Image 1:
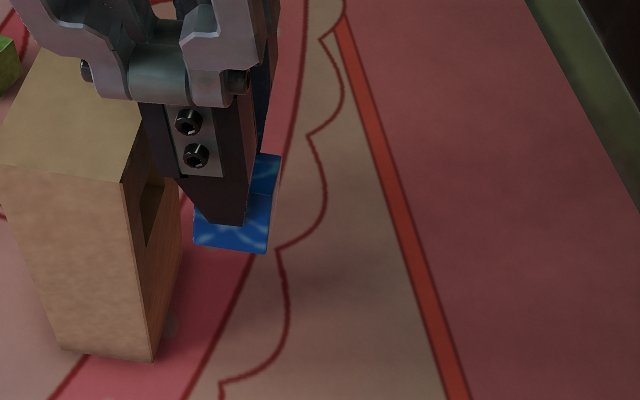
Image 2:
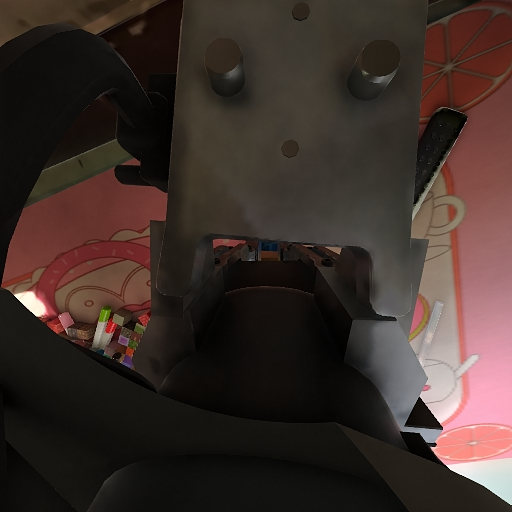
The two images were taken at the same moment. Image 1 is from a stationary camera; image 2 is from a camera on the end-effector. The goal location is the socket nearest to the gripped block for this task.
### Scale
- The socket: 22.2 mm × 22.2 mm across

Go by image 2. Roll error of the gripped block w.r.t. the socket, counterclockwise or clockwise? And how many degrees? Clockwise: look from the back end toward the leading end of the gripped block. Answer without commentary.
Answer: Clockwise, 18°
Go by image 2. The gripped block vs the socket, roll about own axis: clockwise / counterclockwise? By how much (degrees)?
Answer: Clockwise, 18°
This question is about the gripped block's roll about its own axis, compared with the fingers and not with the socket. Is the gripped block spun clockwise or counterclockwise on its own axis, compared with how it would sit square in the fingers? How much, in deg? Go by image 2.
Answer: Clockwise, 17°
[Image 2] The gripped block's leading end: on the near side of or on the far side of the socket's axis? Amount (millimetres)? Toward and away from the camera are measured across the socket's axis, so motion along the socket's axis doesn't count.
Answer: Near side, 4 mm
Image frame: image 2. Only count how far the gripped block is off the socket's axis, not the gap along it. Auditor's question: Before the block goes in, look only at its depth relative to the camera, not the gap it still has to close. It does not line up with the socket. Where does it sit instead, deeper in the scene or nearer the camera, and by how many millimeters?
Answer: Nearer the camera, 4 mm
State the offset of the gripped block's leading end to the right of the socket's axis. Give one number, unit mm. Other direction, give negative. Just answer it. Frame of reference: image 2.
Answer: 1
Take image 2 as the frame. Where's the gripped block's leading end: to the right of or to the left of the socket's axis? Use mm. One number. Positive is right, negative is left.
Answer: 1
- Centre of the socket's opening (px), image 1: (153, 193)
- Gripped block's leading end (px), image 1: (201, 193)
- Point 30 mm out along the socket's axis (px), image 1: (260, 211)
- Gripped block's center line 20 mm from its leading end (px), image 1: (274, 204)
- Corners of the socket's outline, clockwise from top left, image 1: (160, 137), (165, 186), (145, 248), (138, 202)
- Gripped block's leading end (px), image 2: (270, 249)
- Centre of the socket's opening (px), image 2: (270, 259)
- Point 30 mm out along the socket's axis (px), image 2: (270, 235)
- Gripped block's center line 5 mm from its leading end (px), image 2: (270, 245)
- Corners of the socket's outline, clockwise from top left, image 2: (261, 257), (278, 257), (280, 262), (260, 262)
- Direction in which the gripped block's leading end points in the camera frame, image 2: [0.01, 0.97, 0.24]
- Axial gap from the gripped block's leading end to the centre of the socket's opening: 14 mm
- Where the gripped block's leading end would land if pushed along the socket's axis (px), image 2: (270, 260)
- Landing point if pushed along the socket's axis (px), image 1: (151, 185)
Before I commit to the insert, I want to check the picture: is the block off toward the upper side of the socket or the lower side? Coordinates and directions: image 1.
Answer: It's off toward the upper side in the picture.
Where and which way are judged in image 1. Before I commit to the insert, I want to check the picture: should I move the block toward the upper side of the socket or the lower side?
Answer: Move it toward the lower side in the picture.
